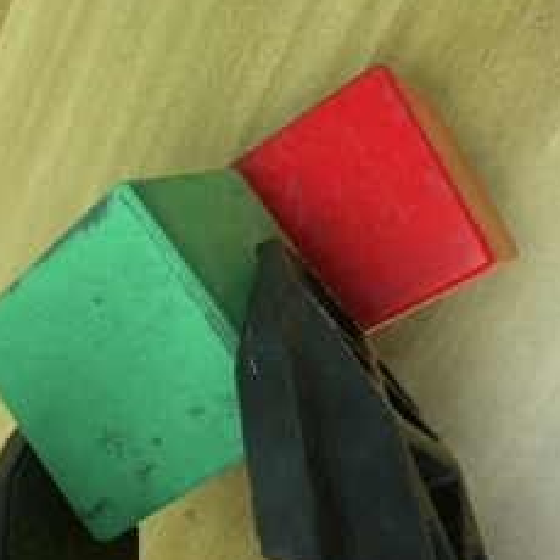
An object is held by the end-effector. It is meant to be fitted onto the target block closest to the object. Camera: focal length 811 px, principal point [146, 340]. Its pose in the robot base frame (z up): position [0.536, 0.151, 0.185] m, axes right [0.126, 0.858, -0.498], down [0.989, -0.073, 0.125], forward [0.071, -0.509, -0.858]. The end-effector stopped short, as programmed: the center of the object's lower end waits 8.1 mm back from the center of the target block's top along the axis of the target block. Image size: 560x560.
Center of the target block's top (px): [334, 221]
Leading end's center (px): [219, 318]
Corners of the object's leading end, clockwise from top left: [89, 291], [235, 162], [372, 350], [204, 457]
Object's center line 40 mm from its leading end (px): [107, 376]
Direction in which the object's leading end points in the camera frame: [0.48, -0.23, 0.85]
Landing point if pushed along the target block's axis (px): [236, 314]
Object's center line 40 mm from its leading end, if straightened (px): [101, 347]
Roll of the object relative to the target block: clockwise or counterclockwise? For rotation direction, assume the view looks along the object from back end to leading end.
Counterclockwise
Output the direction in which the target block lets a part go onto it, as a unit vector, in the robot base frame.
[0.00, 0.00, -1.00]
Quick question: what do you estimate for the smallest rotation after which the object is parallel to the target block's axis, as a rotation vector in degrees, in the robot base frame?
[0, -6, 0]
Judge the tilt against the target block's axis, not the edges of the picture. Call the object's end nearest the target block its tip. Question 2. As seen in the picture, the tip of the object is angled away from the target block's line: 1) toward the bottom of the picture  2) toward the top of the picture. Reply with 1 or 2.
2
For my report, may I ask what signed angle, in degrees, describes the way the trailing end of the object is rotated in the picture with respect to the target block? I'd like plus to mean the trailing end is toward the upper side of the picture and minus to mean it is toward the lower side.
-6.2°
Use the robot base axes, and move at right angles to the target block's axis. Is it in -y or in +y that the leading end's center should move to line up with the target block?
+y
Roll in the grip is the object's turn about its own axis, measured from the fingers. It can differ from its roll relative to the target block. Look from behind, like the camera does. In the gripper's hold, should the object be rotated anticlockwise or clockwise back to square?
It should be rotated clockwise by 6.8 degrees.
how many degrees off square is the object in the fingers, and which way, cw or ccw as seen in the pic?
6.8° ccw
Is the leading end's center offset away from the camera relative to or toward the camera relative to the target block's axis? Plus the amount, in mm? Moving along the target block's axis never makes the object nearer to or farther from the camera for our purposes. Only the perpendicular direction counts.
Away, 21 mm
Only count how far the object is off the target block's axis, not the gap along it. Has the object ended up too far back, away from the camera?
Yes
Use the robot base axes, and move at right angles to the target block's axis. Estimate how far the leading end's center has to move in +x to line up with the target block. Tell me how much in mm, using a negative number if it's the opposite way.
-15
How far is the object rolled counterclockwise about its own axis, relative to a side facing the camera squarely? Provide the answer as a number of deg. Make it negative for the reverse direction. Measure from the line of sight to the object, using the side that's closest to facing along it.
8.5
